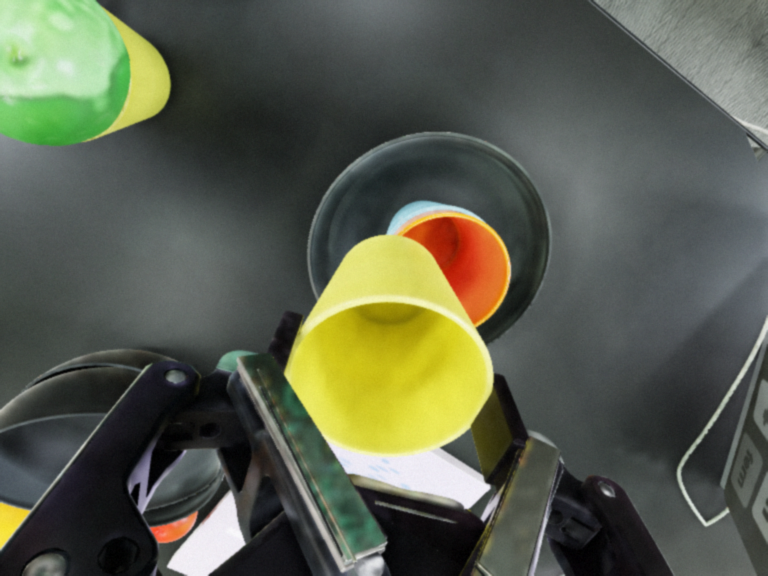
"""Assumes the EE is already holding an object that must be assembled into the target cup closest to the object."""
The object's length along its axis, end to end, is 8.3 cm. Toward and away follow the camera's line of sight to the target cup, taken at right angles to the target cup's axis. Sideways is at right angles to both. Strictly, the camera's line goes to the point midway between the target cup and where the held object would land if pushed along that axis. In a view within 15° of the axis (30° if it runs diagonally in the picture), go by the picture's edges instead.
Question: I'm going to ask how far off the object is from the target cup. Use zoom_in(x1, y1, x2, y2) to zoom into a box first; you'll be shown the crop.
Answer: zoom_in(240, 70, 620, 450)
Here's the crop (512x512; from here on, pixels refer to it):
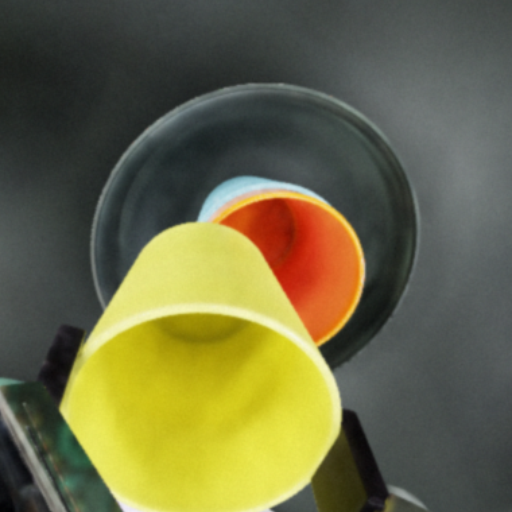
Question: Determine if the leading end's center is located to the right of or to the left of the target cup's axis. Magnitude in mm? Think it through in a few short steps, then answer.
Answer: Leading end at (200, 284), target cup at (276, 280)
Gap along the axis ≈ 17.9 mm
Pushed straight in, it lands at (198, 269)
Its miss has a component of 69.7 px to the left
Scale that way ≈ 2.32 px/mm
Offset = 69.7 / 2.32 = 30.0 mm
Answer: 30.0 mm left
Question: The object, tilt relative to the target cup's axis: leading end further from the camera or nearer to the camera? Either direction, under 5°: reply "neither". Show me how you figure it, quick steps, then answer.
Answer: If it were straight, the object would be seen about 21° from end-on
It's seen about 28° from end-on
Its rear end leans 28 - 21 = 7° further from the camera, so its leading end points nearer to the camera
Answer: nearer
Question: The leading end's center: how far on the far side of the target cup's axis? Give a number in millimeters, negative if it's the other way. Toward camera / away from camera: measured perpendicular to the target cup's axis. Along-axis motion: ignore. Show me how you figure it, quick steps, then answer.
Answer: Leading end at (200, 284), target cup at (276, 280)
Gap along the axis ≈ 17.9 mm
Pushed straight in, it lands at (198, 269)
Its miss has a component of 37.9 px nearer to the camera
Scale that way ≈ 2.15 px/mm
Offset = 37.9 / 2.15 = 17.6 mm
Answer: -17.6
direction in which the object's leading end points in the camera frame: [0.01, -0.49, 0.87]
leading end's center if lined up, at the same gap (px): (284, 296)
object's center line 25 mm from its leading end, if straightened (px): (205, 308)
